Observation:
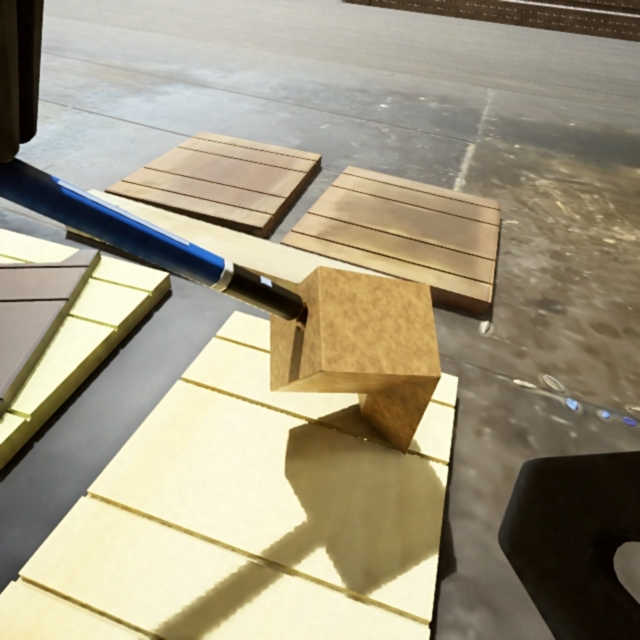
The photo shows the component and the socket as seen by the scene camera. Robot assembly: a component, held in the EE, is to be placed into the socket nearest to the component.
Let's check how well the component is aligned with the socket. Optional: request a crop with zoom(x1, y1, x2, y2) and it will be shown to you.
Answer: zoom(210, 220, 350, 360)
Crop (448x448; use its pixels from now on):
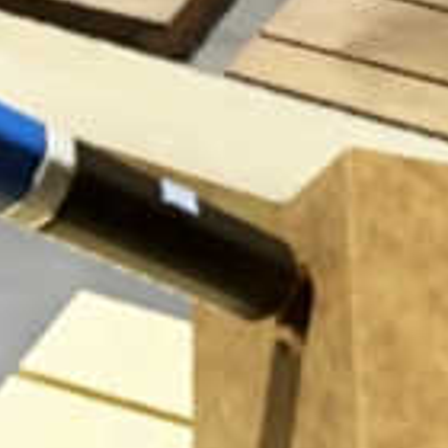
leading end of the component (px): (283, 288)
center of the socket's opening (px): (293, 310)
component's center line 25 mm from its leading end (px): (29, 173)
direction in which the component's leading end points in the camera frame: [0.77, 0.35, 0.54]
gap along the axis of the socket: 1.0 mm
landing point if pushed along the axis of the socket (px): (294, 290)
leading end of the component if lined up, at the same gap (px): (283, 308)

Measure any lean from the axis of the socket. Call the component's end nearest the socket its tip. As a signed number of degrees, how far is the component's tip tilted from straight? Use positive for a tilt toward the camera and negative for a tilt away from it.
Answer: -8°

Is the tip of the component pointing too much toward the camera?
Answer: No
